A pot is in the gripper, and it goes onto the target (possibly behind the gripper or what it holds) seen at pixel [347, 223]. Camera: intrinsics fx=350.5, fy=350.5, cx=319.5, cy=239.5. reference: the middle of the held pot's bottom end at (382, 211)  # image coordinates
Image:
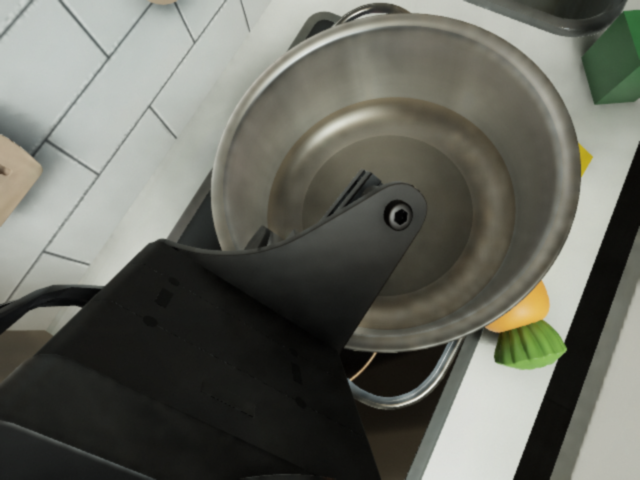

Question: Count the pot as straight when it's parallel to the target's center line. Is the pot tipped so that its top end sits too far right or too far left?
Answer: left
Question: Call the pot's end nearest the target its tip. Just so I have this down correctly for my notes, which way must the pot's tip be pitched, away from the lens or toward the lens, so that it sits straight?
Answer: Toward
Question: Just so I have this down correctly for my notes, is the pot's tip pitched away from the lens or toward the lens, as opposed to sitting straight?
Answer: Away
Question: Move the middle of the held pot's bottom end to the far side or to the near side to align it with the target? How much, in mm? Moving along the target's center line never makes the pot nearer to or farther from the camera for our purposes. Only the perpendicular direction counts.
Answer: 4.3 mm to the far side
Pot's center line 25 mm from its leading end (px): (379, 193)
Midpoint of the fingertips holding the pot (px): (264, 270)
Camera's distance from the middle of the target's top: 21.9 cm
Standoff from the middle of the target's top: 48.1 mm
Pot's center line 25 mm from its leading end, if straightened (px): (390, 192)
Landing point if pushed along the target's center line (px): (372, 236)
